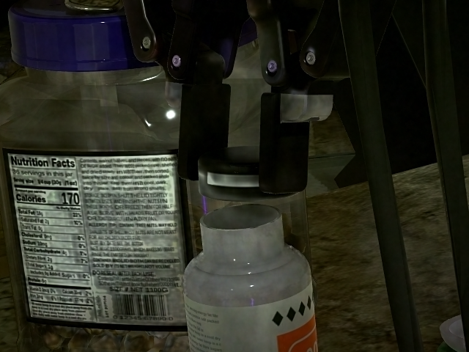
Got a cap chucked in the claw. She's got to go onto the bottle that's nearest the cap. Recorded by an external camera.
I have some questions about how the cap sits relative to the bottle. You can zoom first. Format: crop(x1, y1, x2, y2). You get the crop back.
crop(150, 90, 360, 300)
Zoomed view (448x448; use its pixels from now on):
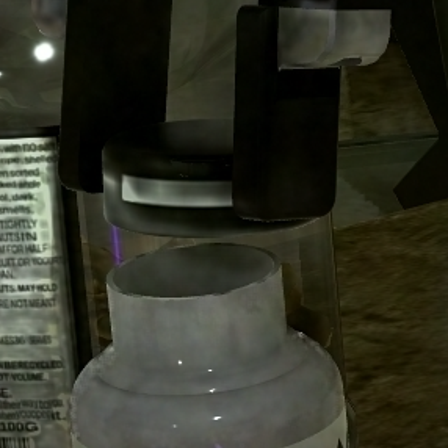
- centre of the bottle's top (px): (193, 270)
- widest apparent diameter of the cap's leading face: 219 px
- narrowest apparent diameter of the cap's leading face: 47 px
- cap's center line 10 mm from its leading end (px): (212, 161)
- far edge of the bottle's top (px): (191, 244)
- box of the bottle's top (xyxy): [106, 242, 280, 300]
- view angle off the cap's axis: 78 degrees
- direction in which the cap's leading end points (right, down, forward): [0.03, 0.98, 0.20]
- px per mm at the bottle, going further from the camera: 1.7
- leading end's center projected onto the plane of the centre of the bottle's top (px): (217, 250)
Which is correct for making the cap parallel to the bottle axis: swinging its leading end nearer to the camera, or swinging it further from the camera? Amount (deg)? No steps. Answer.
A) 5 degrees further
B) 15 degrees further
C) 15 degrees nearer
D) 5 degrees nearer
A
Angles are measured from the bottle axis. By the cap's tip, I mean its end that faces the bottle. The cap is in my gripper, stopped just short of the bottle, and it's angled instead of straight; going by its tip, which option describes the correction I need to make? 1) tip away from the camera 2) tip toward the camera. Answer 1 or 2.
1
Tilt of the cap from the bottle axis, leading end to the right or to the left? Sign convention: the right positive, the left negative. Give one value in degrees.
-4
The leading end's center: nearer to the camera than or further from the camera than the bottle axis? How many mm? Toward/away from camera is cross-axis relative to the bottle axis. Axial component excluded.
further, 10.3 mm
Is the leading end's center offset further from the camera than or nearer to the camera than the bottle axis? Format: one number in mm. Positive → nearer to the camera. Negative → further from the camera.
-10.3
